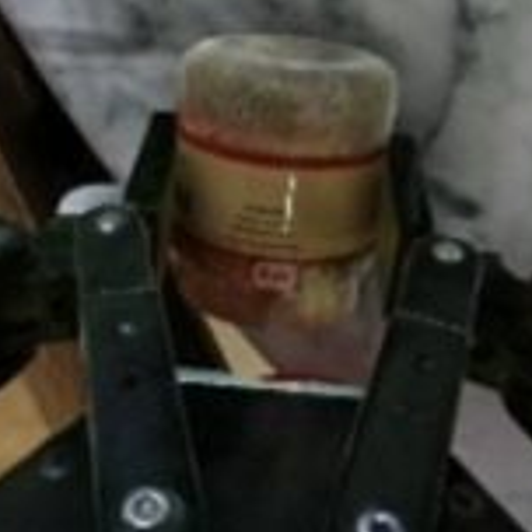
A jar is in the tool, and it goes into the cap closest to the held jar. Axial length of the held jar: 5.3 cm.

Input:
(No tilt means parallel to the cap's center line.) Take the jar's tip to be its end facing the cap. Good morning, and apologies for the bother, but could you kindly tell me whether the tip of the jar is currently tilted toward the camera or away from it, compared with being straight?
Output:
Away

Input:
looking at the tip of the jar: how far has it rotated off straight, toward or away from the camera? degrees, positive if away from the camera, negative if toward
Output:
+3°

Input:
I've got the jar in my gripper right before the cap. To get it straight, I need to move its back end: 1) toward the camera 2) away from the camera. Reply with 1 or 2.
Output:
2

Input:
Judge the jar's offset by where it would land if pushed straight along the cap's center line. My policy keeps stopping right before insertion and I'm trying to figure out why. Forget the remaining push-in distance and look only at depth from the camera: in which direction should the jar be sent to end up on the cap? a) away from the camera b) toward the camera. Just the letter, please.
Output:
a

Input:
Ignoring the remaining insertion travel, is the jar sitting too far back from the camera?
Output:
No.

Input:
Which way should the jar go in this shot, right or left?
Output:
It should go right.

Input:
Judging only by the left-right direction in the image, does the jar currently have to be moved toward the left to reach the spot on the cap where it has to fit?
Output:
No
